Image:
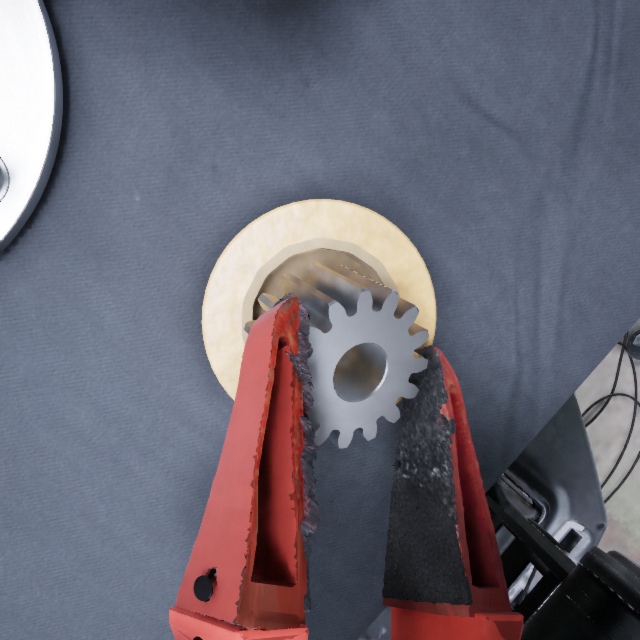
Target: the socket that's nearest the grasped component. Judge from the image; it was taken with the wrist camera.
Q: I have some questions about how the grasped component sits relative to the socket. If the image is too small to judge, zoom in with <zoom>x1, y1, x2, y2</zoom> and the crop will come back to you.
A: <zoom>120, 190, 450, 520</zoom>
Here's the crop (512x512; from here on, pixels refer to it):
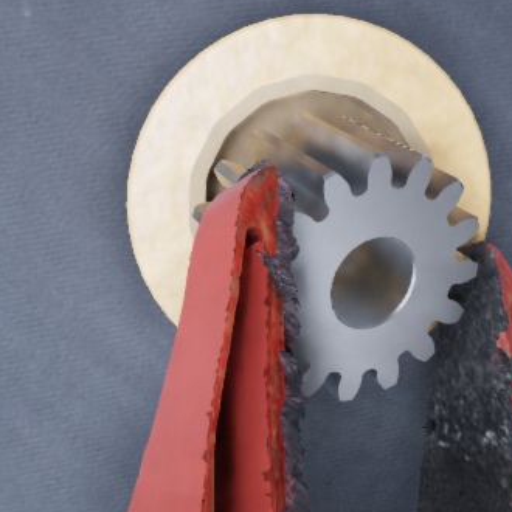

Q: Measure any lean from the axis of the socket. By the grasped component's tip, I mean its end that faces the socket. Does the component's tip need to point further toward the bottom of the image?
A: Yes

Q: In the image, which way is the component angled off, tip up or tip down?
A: Tip up

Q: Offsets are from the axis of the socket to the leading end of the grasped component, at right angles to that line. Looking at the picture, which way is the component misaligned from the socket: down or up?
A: Down

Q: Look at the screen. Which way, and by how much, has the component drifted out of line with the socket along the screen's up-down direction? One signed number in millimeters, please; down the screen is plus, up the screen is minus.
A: +2.4 mm
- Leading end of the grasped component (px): x=298, y=226
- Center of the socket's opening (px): x=316, y=203
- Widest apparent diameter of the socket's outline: 223 px
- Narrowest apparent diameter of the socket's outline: 215 px
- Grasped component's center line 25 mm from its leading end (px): x=373, y=282
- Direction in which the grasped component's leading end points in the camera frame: [-0.48, -0.33, 0.81]

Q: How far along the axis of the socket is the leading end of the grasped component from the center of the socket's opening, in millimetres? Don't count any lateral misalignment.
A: Unclear when looking along the axis: probably 8 to 25 mm. A side view would help.
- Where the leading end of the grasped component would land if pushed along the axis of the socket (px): x=288, y=216
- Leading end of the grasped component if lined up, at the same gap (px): x=328, y=212
